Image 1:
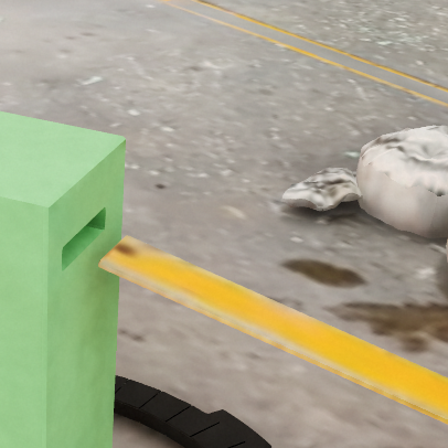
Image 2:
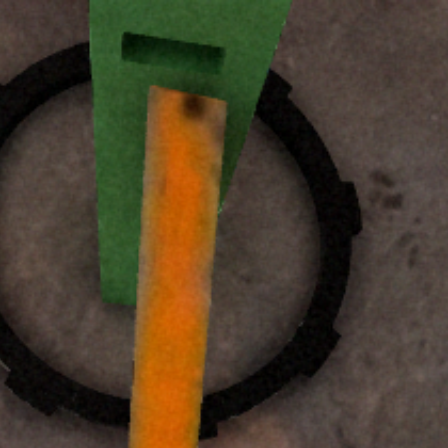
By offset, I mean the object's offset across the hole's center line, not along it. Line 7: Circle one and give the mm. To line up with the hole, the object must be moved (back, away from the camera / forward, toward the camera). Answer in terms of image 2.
Forward, toward the camera, 3 mm
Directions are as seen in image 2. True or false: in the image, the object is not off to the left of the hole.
True
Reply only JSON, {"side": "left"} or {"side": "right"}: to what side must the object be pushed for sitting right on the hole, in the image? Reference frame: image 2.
{"side": "left"}
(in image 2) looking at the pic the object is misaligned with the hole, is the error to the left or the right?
to the right
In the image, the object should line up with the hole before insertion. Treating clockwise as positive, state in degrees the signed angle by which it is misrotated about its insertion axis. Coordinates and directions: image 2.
+7°
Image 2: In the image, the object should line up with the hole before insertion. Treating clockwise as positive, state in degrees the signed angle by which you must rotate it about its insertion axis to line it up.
-7°
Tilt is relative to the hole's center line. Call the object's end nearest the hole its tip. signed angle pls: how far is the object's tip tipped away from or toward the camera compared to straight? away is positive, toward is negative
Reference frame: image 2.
-13°
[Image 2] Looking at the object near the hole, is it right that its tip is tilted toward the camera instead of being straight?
Yes
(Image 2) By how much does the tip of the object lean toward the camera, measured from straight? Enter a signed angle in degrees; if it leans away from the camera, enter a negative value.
13°
